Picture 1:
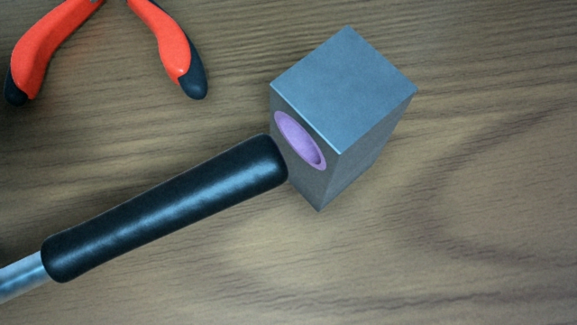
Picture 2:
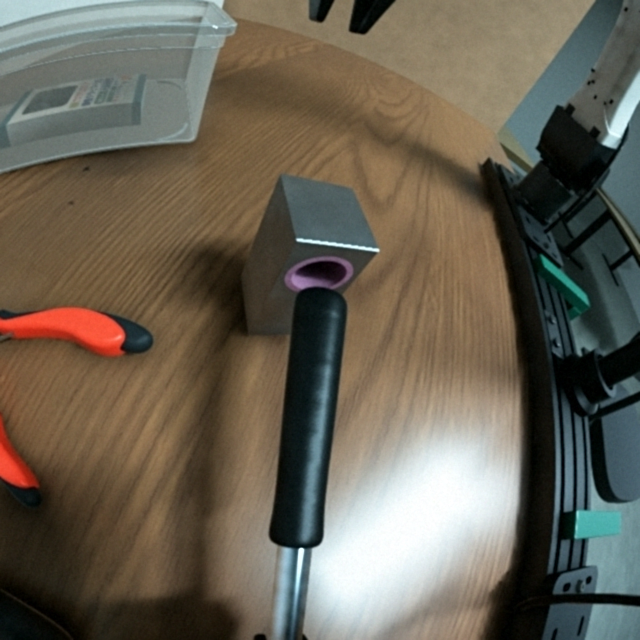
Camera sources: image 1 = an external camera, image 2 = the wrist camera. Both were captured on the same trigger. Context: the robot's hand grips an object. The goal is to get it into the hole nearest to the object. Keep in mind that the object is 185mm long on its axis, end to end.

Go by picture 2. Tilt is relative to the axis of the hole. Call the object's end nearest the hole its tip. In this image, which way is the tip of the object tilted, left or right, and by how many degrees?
Right, 18 degrees
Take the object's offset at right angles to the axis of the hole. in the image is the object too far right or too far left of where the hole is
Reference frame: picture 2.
too far left
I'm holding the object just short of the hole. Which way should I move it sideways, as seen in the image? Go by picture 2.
Right.
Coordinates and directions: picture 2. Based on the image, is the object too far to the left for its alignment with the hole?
Yes
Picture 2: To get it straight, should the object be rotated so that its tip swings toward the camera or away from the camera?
Toward the camera
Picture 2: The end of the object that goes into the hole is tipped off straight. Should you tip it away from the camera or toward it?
toward
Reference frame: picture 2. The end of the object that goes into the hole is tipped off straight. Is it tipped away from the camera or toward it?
away
